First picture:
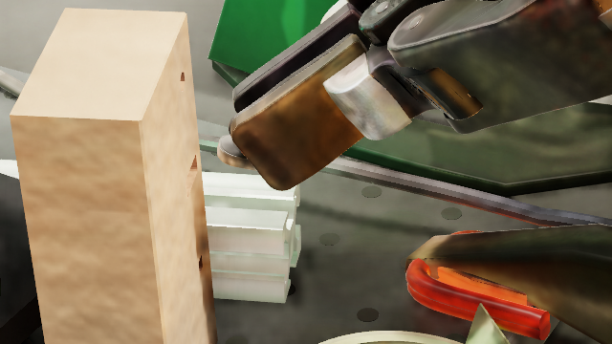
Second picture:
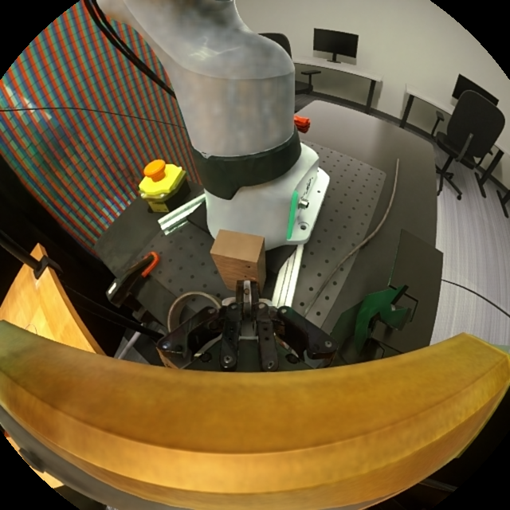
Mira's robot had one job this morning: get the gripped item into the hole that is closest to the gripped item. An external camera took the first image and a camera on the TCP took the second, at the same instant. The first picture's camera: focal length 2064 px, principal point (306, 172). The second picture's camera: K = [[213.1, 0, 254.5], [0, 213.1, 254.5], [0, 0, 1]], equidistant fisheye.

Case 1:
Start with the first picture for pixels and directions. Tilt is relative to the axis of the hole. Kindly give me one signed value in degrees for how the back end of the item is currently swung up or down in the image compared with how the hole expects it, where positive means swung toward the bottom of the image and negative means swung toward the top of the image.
+7.9°

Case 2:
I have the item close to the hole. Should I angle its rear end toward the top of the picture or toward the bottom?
Top

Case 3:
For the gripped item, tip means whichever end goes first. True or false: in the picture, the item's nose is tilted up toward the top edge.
True

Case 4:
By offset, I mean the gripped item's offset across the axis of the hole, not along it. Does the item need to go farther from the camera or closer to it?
Farther from the camera, by 5 mm.

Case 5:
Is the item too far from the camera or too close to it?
Too close to the camera, by 5 mm.

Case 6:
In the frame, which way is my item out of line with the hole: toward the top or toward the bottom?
top

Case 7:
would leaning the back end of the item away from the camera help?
no

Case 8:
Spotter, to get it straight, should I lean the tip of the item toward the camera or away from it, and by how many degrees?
Away from the camera, 19.2°
